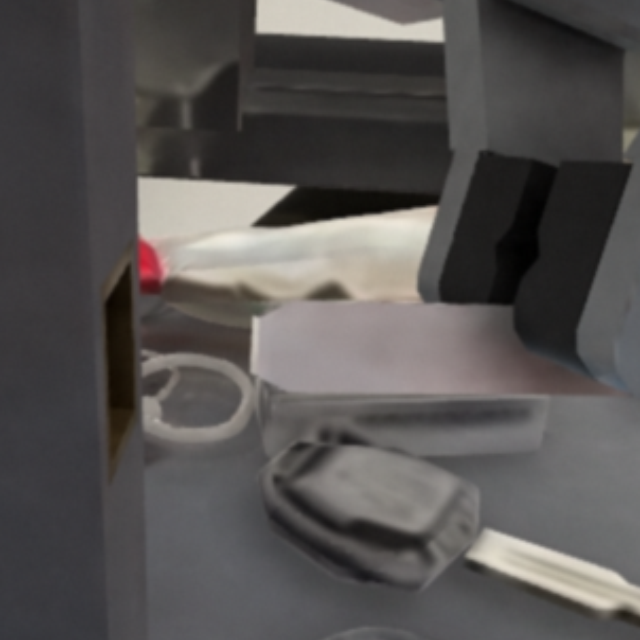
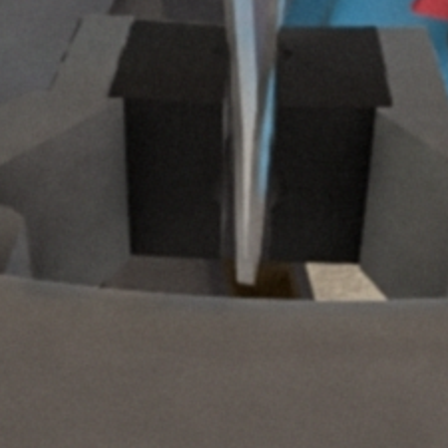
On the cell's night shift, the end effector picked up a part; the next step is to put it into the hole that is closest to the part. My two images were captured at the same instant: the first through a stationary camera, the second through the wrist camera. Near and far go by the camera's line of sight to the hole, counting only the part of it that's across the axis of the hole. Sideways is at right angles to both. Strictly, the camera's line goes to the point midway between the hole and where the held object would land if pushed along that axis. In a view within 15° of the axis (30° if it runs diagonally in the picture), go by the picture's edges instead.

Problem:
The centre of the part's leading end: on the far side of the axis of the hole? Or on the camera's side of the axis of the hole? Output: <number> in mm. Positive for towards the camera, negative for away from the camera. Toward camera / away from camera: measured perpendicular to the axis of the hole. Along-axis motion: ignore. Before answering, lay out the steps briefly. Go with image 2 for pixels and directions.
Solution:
Image 2: leading end at (249, 268), hole at (269, 313)
Image 1: leading end at (254, 345), hole at (121, 361)
Let g be the gap along the axis, d the offset away from image 2's camera, and s the offset to the right in image 2
s ≈ -5.9 mm
In image 2 it looks 2.7 mm out along the axis: 0.62 g + 0.79 d + 0.03 s = 2.7
In image 1 it looks 11.3 mm out along the axis: 0.98 g - 0.07 d - 0.2 s = 11.3
Solving: g = 10.0 mm, d = -4.2 mm
Answer: 4.2

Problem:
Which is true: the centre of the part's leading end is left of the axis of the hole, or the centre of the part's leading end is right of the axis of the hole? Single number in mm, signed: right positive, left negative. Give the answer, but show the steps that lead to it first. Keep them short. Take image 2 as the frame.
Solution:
Leading end at (249, 268), hole at (269, 313)
Gap along the axis ≈ 10.1 mm
Pushed straight in, it lands at (217, 303)
Its miss has a component of 44.0 px left
Scale that way ≈ 7.51 px/mm
Offset = 44.0 / 7.51 = 5.9 mm
Answer: -5.9

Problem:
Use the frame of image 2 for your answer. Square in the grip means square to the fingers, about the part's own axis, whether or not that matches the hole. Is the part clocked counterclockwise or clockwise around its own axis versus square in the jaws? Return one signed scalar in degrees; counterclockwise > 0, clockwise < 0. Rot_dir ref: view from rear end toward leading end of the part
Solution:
-7

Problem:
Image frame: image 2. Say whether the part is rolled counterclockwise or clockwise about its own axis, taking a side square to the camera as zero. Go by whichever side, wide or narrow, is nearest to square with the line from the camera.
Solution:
Clockwise

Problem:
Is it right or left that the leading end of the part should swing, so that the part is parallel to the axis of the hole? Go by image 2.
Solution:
Left

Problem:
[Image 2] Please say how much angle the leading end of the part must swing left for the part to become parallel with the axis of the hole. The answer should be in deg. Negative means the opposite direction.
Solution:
20

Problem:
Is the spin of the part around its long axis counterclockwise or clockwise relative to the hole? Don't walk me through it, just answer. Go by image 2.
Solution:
Clockwise

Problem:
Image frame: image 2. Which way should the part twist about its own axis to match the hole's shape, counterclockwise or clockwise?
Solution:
Counterclockwise
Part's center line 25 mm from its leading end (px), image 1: (502, 349)
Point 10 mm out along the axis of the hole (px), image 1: (245, 370)
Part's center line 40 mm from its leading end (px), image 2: (256, 29)
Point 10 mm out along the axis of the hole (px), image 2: (303, 278)
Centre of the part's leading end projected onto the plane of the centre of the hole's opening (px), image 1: (140, 336)

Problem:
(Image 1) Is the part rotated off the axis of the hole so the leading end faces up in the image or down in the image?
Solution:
Down

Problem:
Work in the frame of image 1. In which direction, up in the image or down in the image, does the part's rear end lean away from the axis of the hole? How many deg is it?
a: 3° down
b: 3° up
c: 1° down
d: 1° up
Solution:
b
